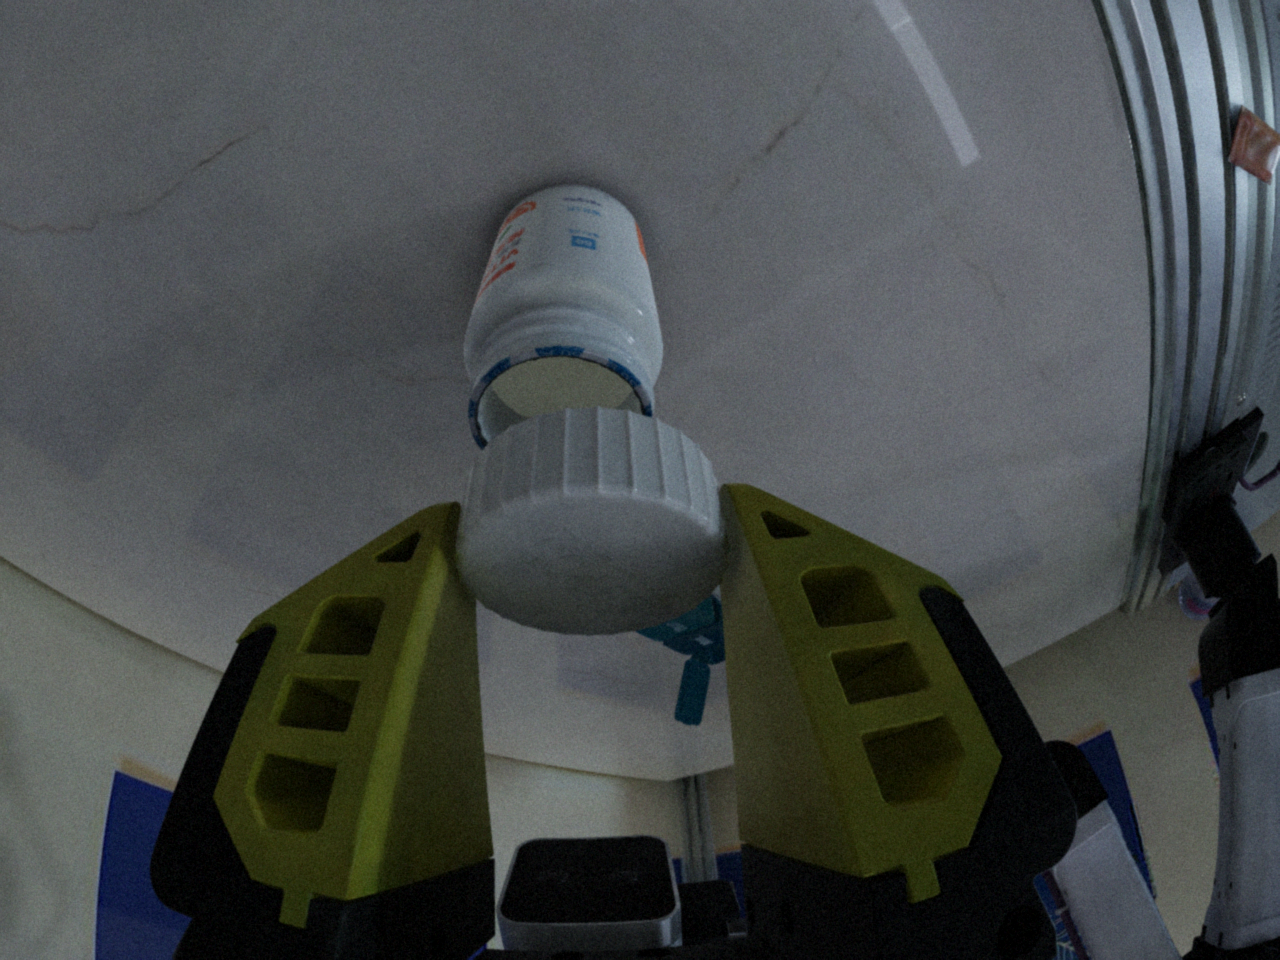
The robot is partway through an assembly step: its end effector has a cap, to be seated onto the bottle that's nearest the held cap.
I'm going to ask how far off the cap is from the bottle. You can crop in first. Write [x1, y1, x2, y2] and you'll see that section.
[370, 240, 780, 650]
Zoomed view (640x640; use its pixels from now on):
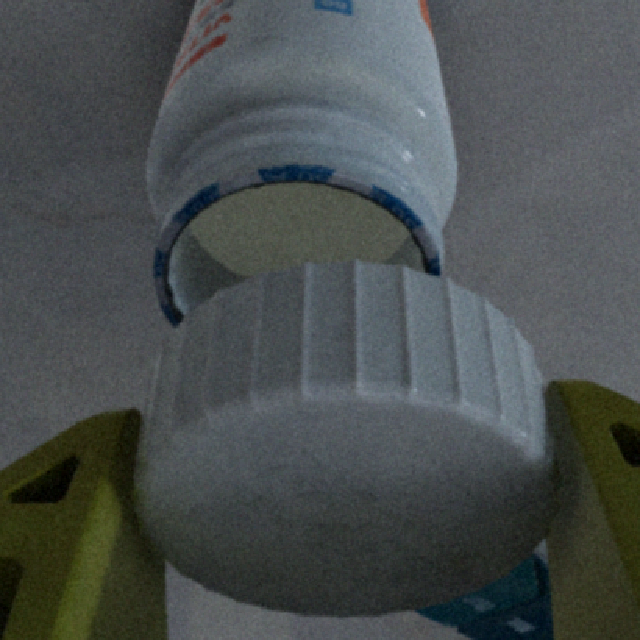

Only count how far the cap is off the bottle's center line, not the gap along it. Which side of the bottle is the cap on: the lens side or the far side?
the lens side

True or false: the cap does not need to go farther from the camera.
False

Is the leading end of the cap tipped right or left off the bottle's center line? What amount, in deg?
Right, 1°

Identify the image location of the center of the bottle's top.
[295, 288]

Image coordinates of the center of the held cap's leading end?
[345, 407]

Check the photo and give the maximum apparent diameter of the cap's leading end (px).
392 px

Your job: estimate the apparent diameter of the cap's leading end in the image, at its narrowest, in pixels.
254 px

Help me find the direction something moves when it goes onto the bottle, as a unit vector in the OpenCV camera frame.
[-0.08, -0.76, 0.65]

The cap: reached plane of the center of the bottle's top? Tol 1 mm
No

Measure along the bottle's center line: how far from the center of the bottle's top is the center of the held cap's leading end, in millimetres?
19.1 mm

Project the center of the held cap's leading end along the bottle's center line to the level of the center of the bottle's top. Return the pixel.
[342, 284]

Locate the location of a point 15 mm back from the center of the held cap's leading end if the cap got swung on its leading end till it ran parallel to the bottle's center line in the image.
[349, 528]
